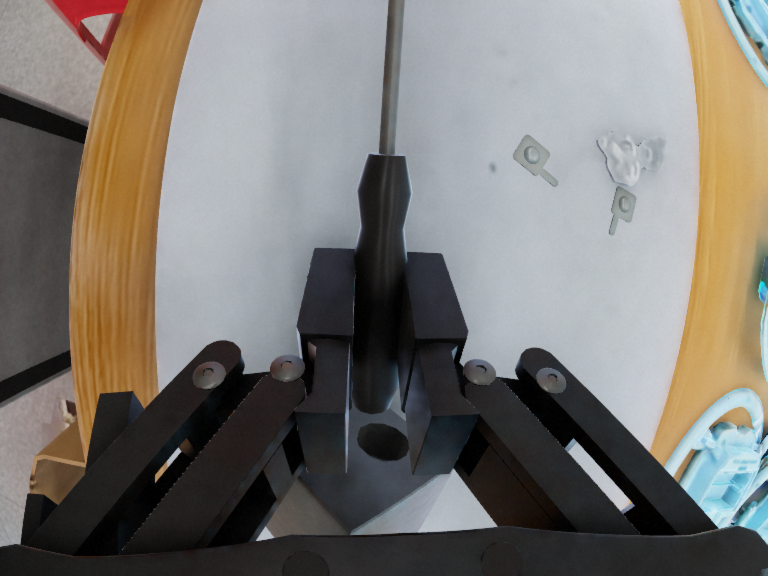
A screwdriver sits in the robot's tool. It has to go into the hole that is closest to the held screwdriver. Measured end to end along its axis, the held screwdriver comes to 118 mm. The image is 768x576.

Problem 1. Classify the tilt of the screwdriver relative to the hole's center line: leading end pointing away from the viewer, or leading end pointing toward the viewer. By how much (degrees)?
7° away

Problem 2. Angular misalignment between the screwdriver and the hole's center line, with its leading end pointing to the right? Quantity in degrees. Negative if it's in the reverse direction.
+10

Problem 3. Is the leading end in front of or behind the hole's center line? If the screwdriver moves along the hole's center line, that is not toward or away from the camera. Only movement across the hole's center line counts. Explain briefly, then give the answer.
Leading end at [371, 404], hole at [383, 441]
Gap along the axis ≈ 11.0 mm
Pushed straight in, it lands at [360, 441]
Its miss has a component of 7.4 px toward the viewer
Scale that way ≈ 2.84 px/mm
Offset = 7.4 / 2.84 = 2.6 mm
Answer: In front

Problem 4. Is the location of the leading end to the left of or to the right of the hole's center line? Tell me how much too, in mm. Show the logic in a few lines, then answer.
Leading end at [371, 404], hole at [383, 441]
Gap along the axis ≈ 11.0 mm
Pushed straight in, it lands at [360, 441]
Its miss has a component of 21.7 px to the left
Scale that way ≈ 4.39 px/mm
Offset = 21.7 / 4.39 = 4.9 mm
Answer: 4.9 mm left

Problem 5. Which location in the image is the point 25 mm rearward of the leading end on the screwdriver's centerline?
[378, 298]

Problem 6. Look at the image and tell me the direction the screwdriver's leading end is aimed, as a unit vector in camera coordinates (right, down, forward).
[-0.06, 0.91, 0.42]
